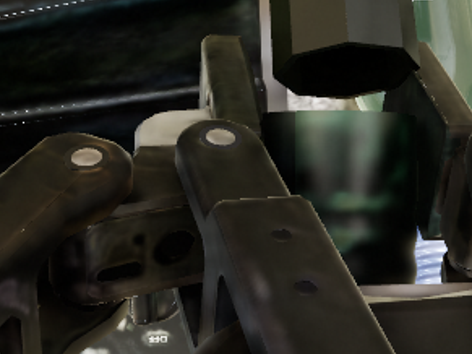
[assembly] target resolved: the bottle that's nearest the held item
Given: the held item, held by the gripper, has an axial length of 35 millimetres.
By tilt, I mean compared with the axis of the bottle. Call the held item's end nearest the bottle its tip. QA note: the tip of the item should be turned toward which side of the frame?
Left
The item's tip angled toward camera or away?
toward
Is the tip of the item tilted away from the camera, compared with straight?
No
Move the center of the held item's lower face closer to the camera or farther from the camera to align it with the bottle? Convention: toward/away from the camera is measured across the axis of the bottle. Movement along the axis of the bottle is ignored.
closer
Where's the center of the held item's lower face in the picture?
[328, 119]
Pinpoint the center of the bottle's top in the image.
[346, 72]
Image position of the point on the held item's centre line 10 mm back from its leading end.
[328, 177]
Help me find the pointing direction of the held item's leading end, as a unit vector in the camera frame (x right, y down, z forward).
[0.03, -0.98, 0.20]
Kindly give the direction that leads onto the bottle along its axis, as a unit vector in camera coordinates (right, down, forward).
[0.01, -0.90, 0.44]
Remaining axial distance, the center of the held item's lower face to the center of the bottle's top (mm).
7 mm
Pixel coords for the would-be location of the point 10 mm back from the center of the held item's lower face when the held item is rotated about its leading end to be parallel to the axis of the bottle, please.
[332, 174]
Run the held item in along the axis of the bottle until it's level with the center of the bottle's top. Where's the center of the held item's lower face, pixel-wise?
[326, 82]
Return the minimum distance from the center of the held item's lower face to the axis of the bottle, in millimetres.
5
